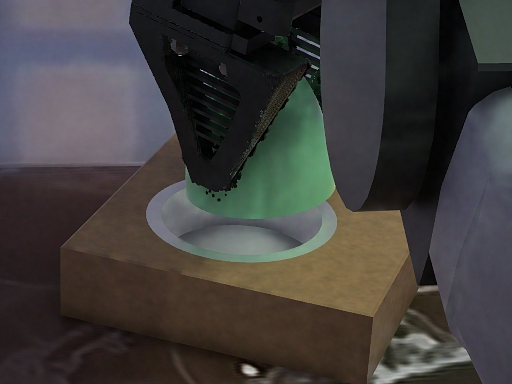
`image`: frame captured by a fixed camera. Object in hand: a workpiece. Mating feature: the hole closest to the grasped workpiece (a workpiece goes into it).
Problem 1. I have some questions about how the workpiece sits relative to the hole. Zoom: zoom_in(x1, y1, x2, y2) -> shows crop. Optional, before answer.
zoom_in(170, 30, 470, 330)
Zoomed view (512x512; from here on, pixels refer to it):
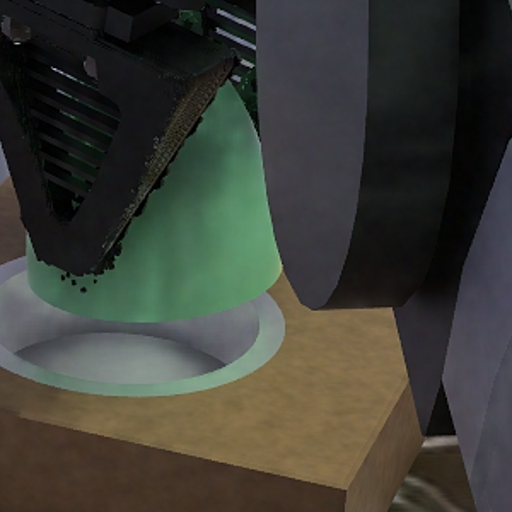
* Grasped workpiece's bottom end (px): (154, 268)
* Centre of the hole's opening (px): (122, 316)
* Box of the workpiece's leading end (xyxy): [26, 218, 282, 322]
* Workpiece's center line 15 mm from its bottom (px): (151, 210)
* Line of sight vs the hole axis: 63 degrees
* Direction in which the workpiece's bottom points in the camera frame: [0.05, 0.91, 0.41]
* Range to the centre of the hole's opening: 64.7 cm
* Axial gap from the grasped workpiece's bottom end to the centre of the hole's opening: 11.1 mm
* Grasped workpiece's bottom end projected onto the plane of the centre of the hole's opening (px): (152, 309)
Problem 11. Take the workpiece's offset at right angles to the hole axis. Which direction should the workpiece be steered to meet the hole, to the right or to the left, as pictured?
It should be steered to the left.
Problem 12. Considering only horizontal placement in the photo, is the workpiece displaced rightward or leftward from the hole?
It's displaced rightward.
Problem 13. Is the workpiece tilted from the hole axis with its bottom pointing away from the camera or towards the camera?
Towards
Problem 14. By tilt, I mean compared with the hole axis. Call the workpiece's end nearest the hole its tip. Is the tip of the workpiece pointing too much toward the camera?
Yes
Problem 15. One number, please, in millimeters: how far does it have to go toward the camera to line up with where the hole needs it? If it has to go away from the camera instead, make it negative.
+4.6 mm
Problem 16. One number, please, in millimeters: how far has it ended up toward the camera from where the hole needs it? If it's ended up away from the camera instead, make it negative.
-4.6 mm
